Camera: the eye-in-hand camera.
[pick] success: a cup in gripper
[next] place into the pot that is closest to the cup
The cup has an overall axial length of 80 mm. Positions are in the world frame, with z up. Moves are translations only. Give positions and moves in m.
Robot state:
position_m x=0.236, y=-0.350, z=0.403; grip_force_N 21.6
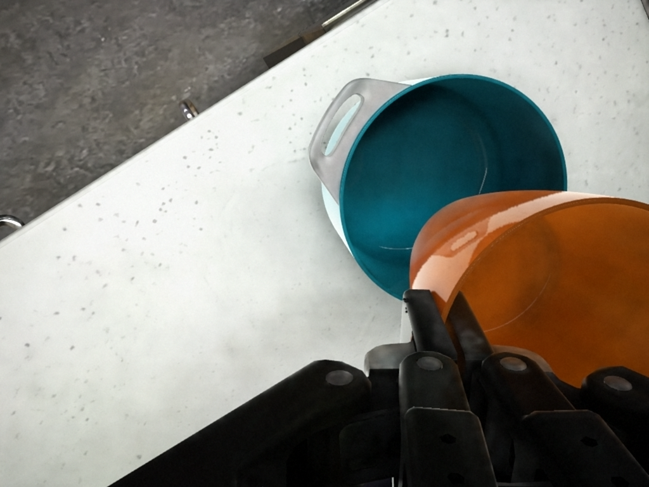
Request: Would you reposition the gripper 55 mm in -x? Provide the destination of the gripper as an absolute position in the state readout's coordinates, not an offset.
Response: x=0.181, y=-0.350, z=0.403
